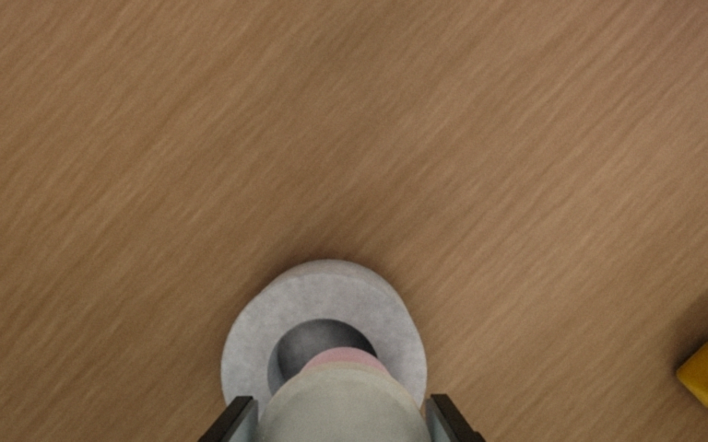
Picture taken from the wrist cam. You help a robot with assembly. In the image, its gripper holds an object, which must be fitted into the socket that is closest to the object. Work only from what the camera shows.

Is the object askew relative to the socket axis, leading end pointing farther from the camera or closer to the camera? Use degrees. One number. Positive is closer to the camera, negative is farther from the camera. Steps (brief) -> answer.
Leading end at (344, 399)
30 mm back along its center line: (342, 432)
If it were straight, that would be at (341, 441)
The difference has a component of 8.5 px closer to the camera
At about 2.78 px/mm, that's 8.5 / 2.78 = 3.1 mm
Its rear end leans asin(3.1 / 30) = 6° that way, so its leading end points farther from the camera
=> -6
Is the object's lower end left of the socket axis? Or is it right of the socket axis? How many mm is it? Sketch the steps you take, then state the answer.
Leading end at (344, 399), socket at (323, 374)
Gap along the axis ≈ 6.3 mm
Pushed straight in, it lands at (344, 392)
Its miss has a component of 23.0 px right
Scale that way ≈ 2.26 px/mm
Offset = 23.0 / 2.26 = 10.2 mm
=> 10.2 mm right
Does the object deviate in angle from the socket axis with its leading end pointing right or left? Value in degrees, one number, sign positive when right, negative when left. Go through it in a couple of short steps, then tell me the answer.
Leading end at (344, 399)
30 mm back along its center line: (342, 432)
If it were straight, that would be at (341, 441)
The difference has a component of 0.0 px right
At about 2.84 px/mm, that's 0.0 / 2.84 = 0.0 mm
Its rear end leans asin(0.0 / 30) = 0° that way
=> 0
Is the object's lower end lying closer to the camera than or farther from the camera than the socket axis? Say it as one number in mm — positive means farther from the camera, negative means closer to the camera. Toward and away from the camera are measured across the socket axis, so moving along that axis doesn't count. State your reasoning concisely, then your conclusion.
Leading end at (344, 399), socket at (323, 374)
Gap along the axis ≈ 6.3 mm
Pushed straight in, it lands at (344, 392)
Its miss has a component of 15.5 px farther from the camera
Scale that way ≈ 2.22 px/mm
Offset = 15.5 / 2.22 = 7.0 mm
=> 7.0
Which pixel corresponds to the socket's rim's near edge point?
(330, 318)
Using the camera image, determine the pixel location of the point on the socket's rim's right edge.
(379, 381)
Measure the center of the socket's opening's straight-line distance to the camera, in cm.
18.9 cm
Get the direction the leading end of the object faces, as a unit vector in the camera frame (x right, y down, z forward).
[-0.01, 0.06, 1.00]
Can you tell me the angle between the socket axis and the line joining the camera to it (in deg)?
24
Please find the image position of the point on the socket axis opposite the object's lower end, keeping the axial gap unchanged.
(322, 380)
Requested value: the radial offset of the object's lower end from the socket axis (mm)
12.3
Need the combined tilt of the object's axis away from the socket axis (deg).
6
